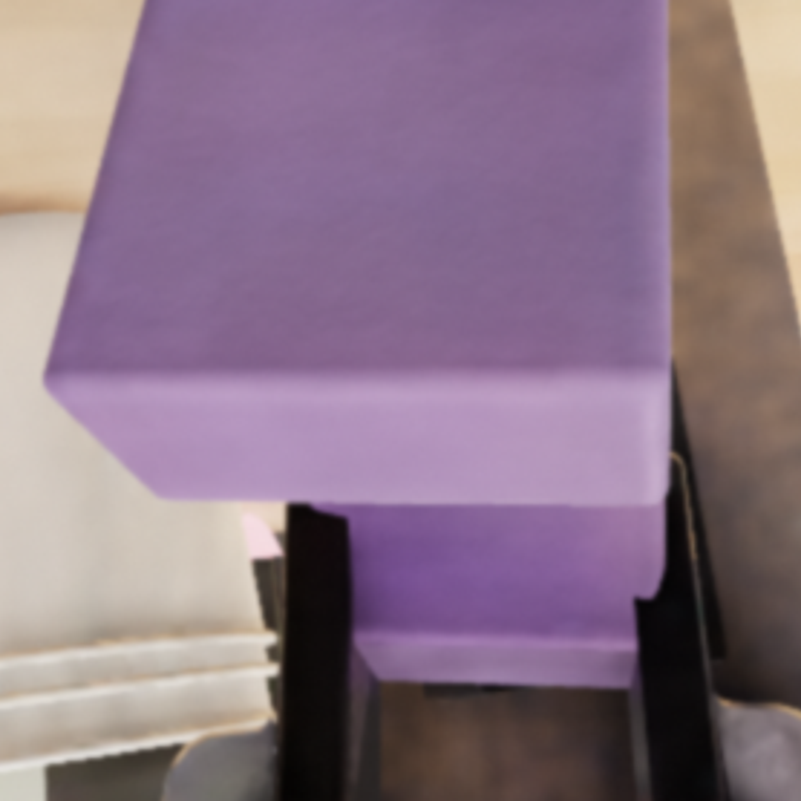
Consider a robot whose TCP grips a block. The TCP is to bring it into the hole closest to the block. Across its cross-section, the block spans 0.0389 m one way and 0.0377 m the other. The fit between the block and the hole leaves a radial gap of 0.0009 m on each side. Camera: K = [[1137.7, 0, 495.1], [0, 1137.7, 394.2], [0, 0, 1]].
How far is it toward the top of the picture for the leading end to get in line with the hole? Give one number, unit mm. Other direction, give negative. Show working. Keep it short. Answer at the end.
Leading end at (509, 527), hole at (547, 523)
Gap along the axis ≈ 8.3 mm
Pushed straight in, it lands at (527, 532)
Its miss has a component of 8.8 px toward the bottom of the picture
Scale that way ≈ 7.74 px/mm
Offset = 8.8 / 7.74 = 1.1 mm
=> 1.1
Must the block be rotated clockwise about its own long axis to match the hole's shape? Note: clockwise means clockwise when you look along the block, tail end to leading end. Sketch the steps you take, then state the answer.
Across its leading end, its midline runs from (360, 525) to (664, 529)
Matched to the hole, that would run from (360, 547) to (662, 507)
So it's rolled about 9° clockwise
=> no
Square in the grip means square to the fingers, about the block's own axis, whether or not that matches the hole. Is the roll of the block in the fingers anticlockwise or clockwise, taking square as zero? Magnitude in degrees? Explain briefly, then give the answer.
Across its leading end, its midline runs from (360, 525) to (664, 529)
Square in the fingers, that would run from (360, 540) to (663, 514)
So it's rolled about 6° clockwise
=> clockwise, 6°
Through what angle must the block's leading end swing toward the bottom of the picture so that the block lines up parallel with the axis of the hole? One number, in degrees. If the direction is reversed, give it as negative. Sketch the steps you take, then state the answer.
Leading end at (509, 527)
50 mm back along its center line: (440, 319)
If it were straight, that would be at (345, 476)
The difference has a component of 157.5 px toward the top of the picture
At about 11.82 px/mm, that's 157.5 / 11.82 = 13.3 mm
Its tail end leans asin(13.3 / 50) = 15° that way, so its leading end points toward the bottom of the picture
=> -15
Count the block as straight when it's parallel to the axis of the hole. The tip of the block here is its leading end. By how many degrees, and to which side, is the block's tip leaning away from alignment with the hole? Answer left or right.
8 degrees, left
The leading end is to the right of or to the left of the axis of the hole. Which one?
left
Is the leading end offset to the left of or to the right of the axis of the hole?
left
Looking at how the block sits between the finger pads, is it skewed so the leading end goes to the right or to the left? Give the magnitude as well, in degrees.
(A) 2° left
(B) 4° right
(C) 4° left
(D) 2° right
B
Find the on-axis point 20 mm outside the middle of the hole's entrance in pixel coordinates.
(505, 508)
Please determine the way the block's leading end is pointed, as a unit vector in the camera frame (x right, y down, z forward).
[0.13, 0.45, 0.88]
